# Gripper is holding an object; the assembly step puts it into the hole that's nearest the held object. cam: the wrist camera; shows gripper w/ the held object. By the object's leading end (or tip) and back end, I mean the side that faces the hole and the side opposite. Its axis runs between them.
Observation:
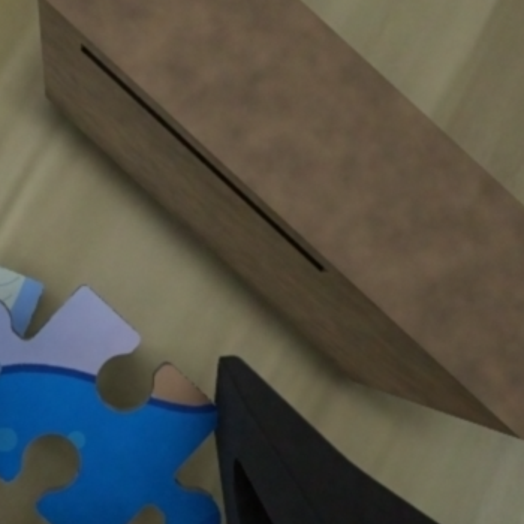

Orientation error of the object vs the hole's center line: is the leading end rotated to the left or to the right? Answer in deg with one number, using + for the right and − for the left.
+1

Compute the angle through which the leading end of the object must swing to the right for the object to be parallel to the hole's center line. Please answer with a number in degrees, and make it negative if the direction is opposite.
-1

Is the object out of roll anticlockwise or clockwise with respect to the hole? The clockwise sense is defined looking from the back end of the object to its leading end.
Clockwise

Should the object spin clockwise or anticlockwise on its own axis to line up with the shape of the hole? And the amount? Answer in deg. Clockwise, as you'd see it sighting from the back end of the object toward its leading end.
Anticlockwise, 2 degrees

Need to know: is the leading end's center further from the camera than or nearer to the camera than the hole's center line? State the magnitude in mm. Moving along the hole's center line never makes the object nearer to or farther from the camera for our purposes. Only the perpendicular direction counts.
Nearer, 0.9 mm

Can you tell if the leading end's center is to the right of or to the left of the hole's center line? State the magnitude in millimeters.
Right, 14.5 mm

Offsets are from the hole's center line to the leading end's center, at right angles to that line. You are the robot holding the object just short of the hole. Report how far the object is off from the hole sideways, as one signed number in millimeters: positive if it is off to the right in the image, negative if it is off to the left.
+14.5 mm

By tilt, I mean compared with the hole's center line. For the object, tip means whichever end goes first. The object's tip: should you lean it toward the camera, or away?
away
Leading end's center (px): x=155, y=348
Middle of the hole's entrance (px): x=202, y=158
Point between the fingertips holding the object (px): x=87, y=390
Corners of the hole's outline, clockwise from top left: x=81, y=42, x=328, y=271, x=320, y=272, x=80, y=50
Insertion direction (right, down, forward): [0.68, -0.73, 0.12]
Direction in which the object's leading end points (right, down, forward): [0.68, -0.73, 0.03]

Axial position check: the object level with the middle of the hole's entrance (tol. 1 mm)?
No
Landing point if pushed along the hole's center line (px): x=271, y=217
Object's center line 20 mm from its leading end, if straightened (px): x=66, y=447
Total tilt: 5 degrees
